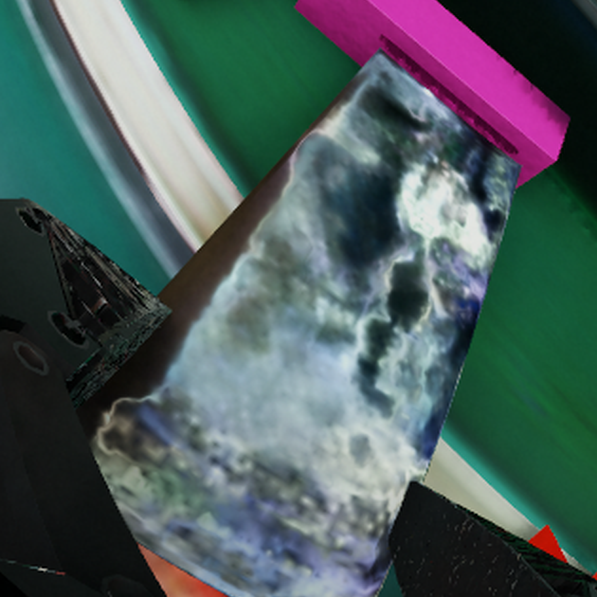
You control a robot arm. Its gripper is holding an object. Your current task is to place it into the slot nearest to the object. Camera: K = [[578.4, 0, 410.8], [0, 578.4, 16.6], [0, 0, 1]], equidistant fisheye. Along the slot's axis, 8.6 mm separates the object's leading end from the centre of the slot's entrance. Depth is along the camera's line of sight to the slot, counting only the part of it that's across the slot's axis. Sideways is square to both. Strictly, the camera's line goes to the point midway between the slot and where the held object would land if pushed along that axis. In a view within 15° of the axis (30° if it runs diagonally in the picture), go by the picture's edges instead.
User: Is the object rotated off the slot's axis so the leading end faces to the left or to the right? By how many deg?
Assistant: 2° left
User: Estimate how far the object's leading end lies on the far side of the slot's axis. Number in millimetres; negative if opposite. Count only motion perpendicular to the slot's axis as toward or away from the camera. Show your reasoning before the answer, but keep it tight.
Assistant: Leading end at (450, 109), slot at (448, 96)
Gap along the axis ≈ 8.6 mm
Pushed straight in, it lands at (457, 98)
Its miss has a component of 3.7 px nearer to the camera
Scale that way ≈ 1.75 px/mm
Offset = 3.7 / 1.75 = 2.1 mm
Answer: -2.1
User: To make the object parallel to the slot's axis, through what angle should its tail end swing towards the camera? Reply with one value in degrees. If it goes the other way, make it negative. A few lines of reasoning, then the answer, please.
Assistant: Leading end at (450, 109)
50 mm back along its center line: (415, 178)
If it were straight, that would be at (401, 188)
The difference has a component of 14.4 px nearer to the camera
At about 1.8 px/mm, that's 14.4 / 1.8 = 8.0 mm
Its tail end leans asin(8.0 / 50) = 9° that way, so its leading end points further from the camera
Answer: -9
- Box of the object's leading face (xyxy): [379, 48, 522, 165]
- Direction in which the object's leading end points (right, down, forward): [0.30, -0.34, 0.89]
